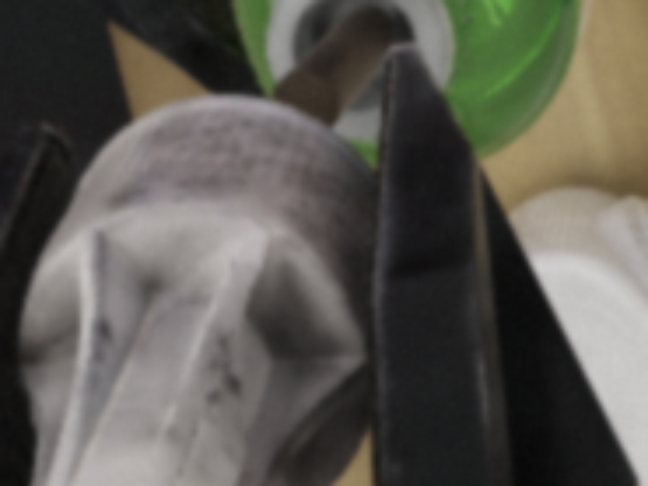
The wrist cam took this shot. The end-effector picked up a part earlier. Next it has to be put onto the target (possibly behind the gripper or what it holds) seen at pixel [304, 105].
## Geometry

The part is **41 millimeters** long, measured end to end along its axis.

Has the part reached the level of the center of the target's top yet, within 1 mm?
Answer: No

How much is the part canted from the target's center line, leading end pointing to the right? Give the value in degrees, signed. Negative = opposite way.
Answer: -6
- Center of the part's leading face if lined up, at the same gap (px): (218, 201)
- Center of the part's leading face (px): (235, 257)
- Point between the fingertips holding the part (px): (224, 129)

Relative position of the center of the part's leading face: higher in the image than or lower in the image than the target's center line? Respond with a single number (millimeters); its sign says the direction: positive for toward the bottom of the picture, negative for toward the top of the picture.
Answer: 4.5

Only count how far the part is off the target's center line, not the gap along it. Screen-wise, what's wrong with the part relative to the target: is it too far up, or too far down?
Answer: It's too far down on the screen.

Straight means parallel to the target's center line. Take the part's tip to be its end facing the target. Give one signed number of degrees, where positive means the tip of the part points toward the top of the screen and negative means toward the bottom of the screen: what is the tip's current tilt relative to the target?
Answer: 7
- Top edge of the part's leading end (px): (231, 93)
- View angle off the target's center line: 21°
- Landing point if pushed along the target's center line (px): (319, 151)
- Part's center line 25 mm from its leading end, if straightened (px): (130, 389)
